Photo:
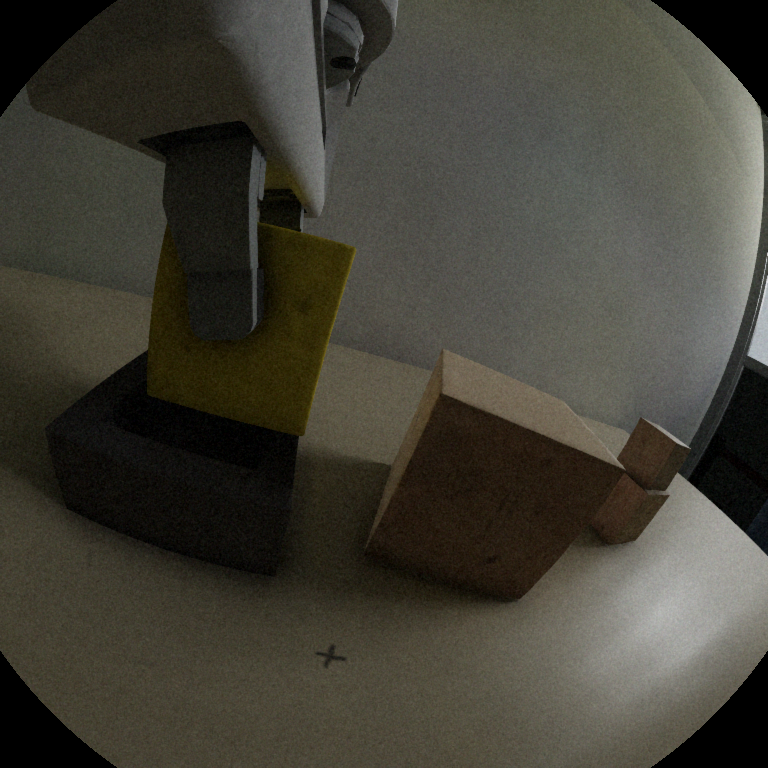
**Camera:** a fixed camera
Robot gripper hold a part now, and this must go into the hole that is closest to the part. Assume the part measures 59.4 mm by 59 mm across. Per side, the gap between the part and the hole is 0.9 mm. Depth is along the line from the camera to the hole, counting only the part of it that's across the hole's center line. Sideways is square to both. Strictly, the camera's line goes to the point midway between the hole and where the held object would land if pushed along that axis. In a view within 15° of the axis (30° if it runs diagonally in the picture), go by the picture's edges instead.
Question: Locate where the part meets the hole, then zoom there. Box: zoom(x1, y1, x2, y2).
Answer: zoom(50, 120, 520, 590)
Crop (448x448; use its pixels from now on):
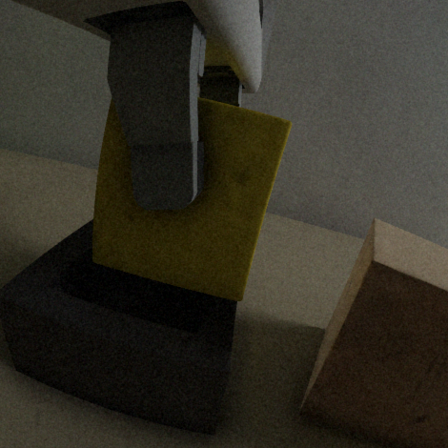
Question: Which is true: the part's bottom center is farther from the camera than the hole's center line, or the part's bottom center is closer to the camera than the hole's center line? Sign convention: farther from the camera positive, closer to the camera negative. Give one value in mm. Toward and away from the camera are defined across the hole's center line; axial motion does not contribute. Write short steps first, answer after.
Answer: Bottom at (182, 251), hole at (142, 271)
Gap along the axis ≈ 9.5 mm
Pushed straight in, it lands at (179, 270)
Its miss has a component of 6.3 px farther from the camera
Scale that way ≈ 1.14 px/mm
Offset = 6.3 / 1.14 = 5.5 mm
Final answer: 5.5
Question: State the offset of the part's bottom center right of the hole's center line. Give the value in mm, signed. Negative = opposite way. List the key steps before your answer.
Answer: Bottom at (182, 251), hole at (142, 271)
Gap along the axis ≈ 9.5 mm
Pushed straight in, it lands at (179, 270)
Its miss has a component of 36.7 px right
Scale that way ≈ 2.2 px/mm
Offset = 36.7 / 2.2 = 16.7 mm
Final answer: 16.7
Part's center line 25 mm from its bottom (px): (192, 196)
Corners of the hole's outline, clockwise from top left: (46, 286), (111, 229), (218, 259), (196, 333)
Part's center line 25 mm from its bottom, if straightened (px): (193, 197)
